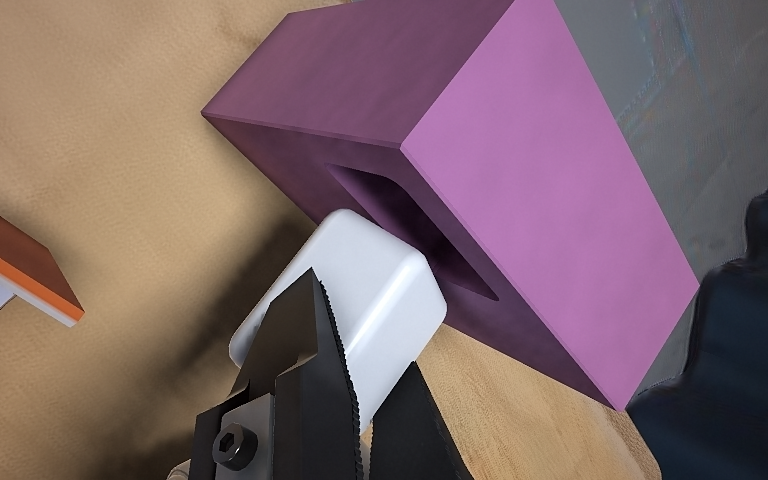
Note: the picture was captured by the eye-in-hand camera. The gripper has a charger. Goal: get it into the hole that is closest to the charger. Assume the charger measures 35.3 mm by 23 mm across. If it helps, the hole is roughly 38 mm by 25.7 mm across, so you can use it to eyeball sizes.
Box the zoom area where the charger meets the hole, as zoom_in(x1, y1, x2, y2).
zoom_in(250, 130, 560, 440)
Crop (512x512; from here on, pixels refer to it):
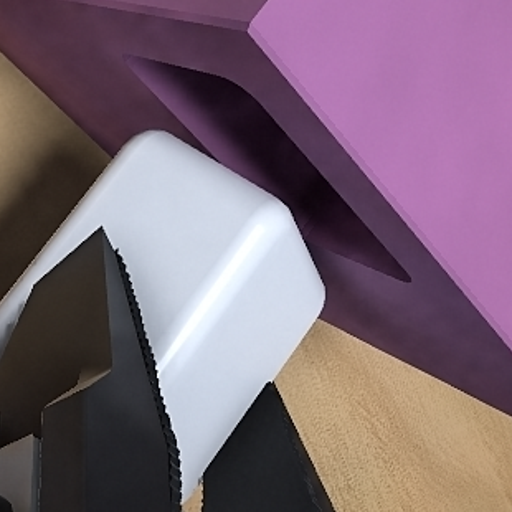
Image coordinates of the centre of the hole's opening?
(268, 170)
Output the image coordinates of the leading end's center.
(249, 207)
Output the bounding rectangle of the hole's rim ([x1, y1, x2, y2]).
[112, 50, 422, 289]
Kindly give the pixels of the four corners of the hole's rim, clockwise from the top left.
(112, 50), (240, 80), (422, 289), (287, 233)
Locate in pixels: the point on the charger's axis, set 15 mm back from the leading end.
(180, 300)
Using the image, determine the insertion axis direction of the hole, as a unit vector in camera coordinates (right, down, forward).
[0.59, -0.78, 0.21]
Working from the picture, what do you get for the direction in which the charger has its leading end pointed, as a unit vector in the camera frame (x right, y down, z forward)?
[0.59, -0.78, 0.21]
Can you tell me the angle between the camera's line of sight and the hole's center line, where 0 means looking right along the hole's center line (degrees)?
75.9 deg
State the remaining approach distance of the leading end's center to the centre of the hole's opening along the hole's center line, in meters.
0.0019 m
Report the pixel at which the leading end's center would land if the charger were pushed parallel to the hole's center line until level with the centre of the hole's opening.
(258, 196)
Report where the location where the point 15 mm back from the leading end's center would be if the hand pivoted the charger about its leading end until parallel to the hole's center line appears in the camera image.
(180, 299)
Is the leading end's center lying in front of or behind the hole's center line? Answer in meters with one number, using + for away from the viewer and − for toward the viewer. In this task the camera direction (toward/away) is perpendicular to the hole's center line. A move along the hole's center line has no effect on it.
+0.0143
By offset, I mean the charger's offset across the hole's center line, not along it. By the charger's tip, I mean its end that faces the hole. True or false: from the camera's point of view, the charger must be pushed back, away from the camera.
False
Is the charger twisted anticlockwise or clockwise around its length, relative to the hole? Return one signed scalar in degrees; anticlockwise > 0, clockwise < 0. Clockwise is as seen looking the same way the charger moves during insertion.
-28.6
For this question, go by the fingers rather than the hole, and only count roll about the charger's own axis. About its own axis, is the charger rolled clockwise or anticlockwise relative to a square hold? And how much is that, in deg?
clockwise, 25.2 deg
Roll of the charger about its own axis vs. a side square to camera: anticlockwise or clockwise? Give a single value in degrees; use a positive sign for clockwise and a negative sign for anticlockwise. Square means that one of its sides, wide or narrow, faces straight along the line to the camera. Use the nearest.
-23.6
